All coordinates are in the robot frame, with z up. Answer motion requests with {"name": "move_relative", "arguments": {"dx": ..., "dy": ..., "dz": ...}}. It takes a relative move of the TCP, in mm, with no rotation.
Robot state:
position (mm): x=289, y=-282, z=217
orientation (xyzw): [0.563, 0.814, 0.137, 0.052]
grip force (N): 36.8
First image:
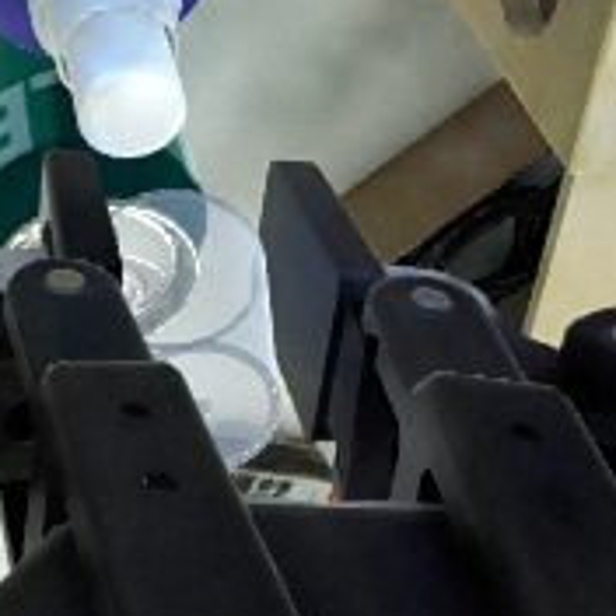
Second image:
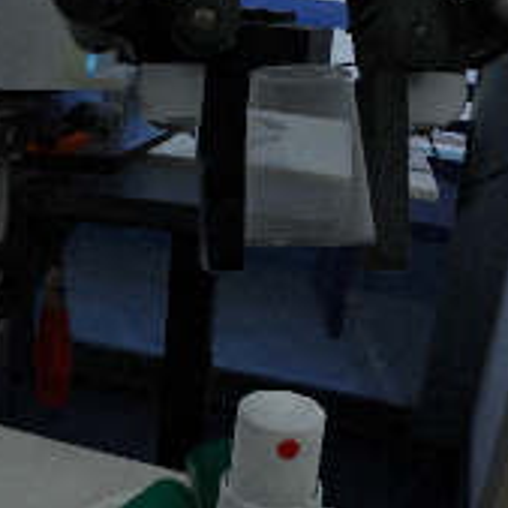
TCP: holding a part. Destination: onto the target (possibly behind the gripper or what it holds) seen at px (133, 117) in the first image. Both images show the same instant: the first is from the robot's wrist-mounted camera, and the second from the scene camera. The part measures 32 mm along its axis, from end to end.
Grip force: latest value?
36.8 N

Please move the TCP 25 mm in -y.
{"name": "move_relative", "arguments": {"dx": 0, "dy": -25, "dz": 0}}

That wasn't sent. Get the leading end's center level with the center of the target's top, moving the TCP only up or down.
{"name": "move_relative", "arguments": {"dx": 0, "dy": 0, "dz": -34}}
